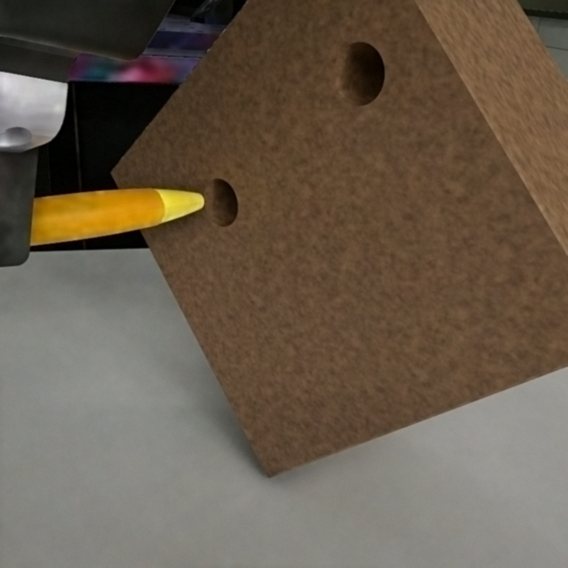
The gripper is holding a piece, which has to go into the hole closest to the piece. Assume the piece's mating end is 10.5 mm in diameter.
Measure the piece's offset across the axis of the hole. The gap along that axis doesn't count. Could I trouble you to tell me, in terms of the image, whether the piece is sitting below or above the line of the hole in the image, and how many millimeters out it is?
Above, 2 mm
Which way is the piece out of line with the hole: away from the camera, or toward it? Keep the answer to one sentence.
It is out of line away from the camera.
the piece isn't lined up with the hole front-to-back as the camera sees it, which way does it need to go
forward, toward the camera
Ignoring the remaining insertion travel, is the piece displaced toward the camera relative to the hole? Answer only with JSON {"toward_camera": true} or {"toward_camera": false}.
{"toward_camera": false}
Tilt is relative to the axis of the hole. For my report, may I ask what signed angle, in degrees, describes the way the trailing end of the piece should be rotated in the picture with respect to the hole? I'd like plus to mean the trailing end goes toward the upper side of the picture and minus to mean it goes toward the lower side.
-4°
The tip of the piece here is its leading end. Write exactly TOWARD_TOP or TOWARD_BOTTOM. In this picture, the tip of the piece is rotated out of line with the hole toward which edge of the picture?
TOWARD_BOTTOM
